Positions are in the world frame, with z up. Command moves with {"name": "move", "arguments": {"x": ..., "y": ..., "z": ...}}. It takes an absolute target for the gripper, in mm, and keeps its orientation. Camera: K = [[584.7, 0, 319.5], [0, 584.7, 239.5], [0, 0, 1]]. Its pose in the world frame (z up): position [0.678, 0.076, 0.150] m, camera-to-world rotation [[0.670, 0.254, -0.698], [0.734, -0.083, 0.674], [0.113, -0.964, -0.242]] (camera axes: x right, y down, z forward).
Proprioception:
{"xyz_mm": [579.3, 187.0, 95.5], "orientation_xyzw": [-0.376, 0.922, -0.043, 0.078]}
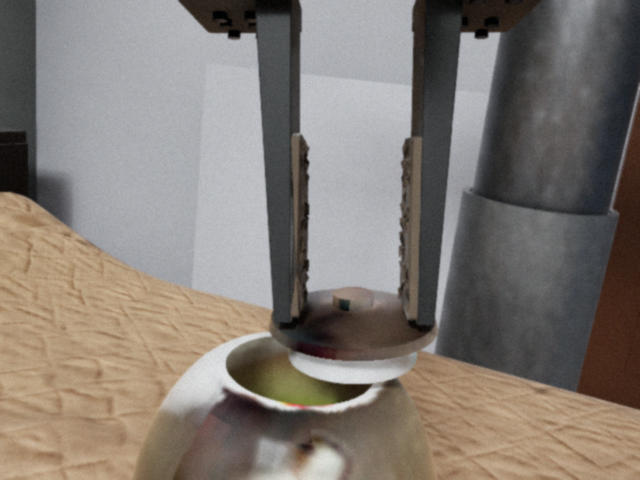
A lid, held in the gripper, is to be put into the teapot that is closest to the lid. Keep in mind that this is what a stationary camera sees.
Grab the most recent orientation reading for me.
[-0.376, 0.922, -0.043, 0.078]
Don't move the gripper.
{"name": "move", "arguments": {"x": 579.3, "y": 187.0, "z": 95.5}}
